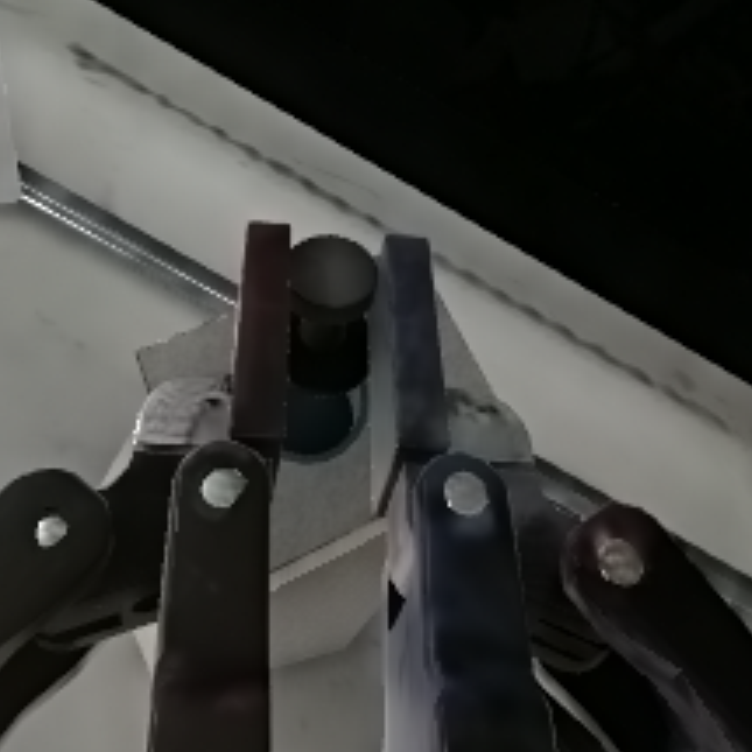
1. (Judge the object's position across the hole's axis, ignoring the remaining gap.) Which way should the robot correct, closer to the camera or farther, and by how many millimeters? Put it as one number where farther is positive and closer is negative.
-3.3 mm

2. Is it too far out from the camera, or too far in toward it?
Too far out from the camera, 3.3 mm.

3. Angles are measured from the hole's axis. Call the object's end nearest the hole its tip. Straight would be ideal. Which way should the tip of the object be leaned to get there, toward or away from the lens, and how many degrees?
Away from the lens, 17°

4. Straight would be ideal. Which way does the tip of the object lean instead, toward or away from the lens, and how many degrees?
Toward the lens, 17°

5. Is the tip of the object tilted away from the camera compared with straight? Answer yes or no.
no
